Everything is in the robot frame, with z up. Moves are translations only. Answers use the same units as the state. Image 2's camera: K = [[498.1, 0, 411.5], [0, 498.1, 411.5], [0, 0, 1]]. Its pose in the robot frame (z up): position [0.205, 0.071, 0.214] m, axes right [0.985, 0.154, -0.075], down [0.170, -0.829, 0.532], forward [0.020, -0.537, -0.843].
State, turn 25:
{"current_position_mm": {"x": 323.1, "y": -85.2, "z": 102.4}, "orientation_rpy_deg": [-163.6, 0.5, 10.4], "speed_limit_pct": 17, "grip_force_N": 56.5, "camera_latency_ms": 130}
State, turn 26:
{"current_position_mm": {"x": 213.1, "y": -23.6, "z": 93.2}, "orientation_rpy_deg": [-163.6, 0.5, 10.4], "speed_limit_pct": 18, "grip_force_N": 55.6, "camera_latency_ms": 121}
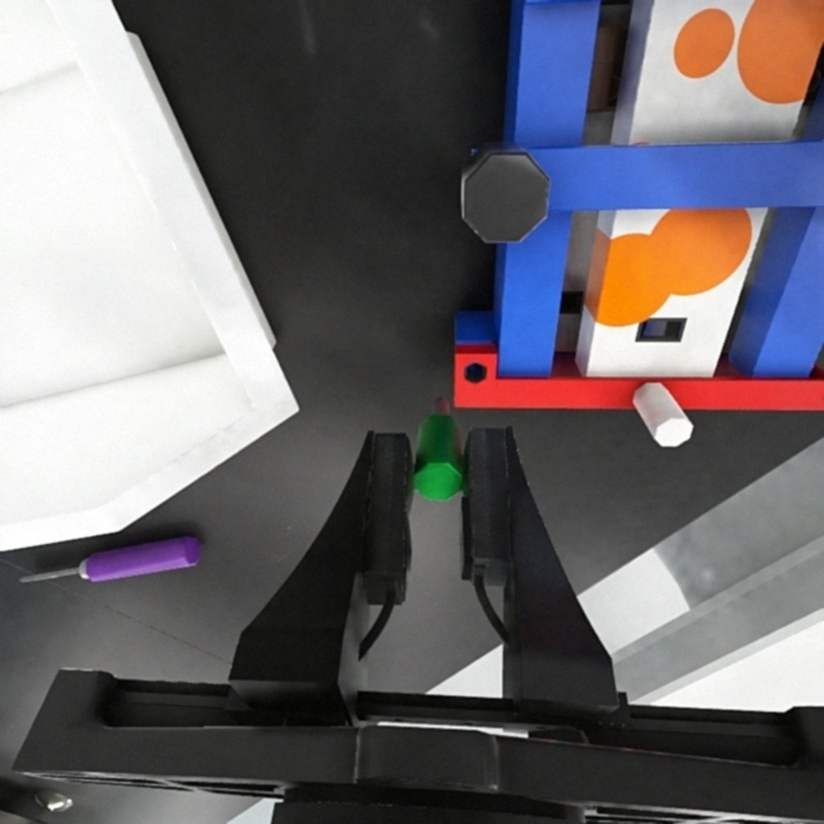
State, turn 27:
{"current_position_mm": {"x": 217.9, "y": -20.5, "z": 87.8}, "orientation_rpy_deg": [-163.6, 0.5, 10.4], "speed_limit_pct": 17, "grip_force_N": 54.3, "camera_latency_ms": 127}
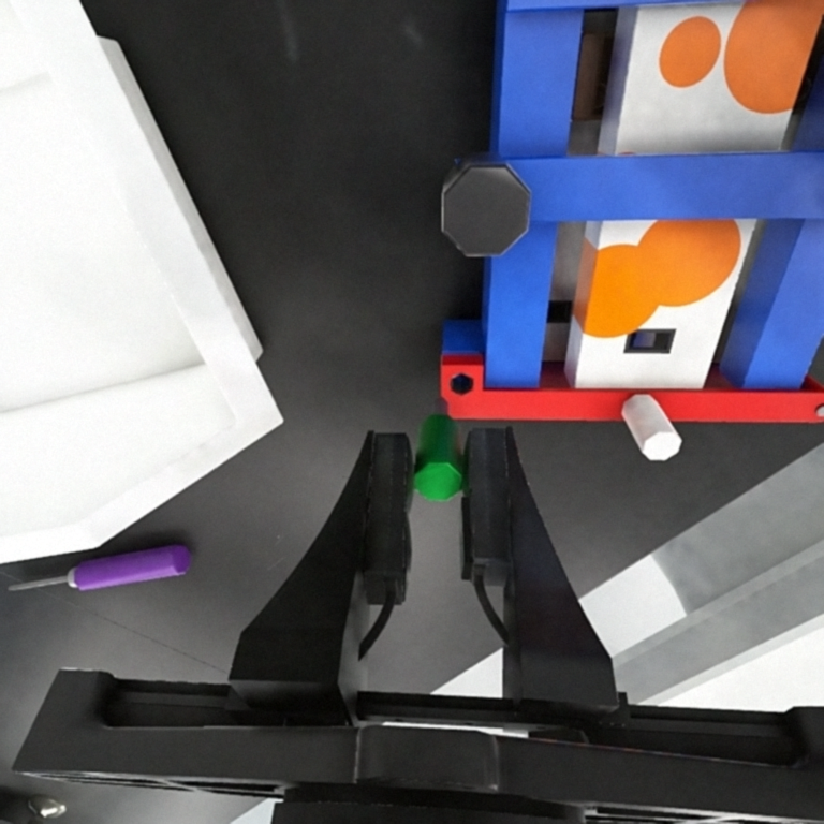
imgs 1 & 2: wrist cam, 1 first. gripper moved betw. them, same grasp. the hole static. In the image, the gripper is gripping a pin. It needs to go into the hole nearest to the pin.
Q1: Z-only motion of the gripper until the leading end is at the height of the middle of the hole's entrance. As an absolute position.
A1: {"x": 217.9, "y": -20.5, "z": 81.3}
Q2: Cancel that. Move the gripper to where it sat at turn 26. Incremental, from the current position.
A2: {"x": -4.8, "y": -3.1, "z": 5.4}
